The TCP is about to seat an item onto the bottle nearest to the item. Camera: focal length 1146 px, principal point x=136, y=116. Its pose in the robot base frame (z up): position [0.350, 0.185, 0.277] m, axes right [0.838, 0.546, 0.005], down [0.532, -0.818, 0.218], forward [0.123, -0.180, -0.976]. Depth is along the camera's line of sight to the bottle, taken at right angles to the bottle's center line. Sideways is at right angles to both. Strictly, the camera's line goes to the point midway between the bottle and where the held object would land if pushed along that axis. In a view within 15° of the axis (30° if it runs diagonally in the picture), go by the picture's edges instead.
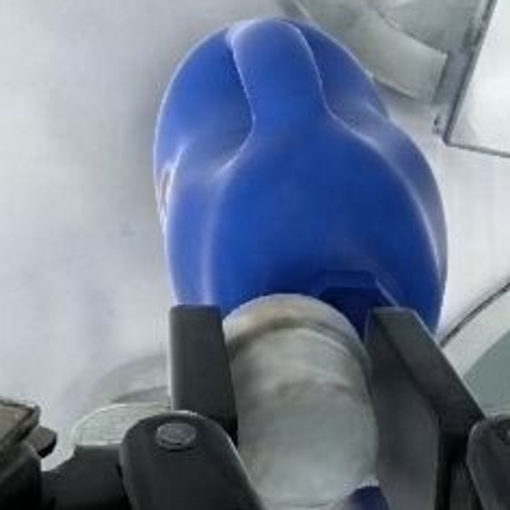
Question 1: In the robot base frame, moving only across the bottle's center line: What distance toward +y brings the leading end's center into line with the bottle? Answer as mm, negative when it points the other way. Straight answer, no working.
8.0

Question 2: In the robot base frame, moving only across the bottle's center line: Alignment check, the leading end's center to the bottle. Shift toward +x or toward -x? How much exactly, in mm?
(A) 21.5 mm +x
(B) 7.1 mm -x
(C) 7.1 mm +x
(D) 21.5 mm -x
C

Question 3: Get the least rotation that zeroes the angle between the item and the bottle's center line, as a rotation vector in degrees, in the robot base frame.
[0, 0, 0]

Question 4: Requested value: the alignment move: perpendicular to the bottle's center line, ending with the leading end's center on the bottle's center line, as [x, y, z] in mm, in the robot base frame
[7.1, 8.0, 0.0]

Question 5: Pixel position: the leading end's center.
x=283, y=368

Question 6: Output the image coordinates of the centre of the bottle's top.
x=349, y=345

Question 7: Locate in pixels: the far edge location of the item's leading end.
x=309, y=438

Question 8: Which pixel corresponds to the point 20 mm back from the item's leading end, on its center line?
x=303, y=432

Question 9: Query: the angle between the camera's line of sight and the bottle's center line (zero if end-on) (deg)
26 deg

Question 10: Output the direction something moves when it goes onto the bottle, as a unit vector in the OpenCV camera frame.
[0.00, -0.22, 0.98]

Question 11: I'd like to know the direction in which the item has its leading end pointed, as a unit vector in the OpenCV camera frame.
[-0.01, -0.22, 0.98]

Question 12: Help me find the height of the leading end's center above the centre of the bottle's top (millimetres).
2.3 mm

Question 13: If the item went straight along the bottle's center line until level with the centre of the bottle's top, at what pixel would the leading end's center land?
x=281, y=362

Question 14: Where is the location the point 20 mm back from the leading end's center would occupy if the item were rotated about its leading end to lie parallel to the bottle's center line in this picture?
x=302, y=432
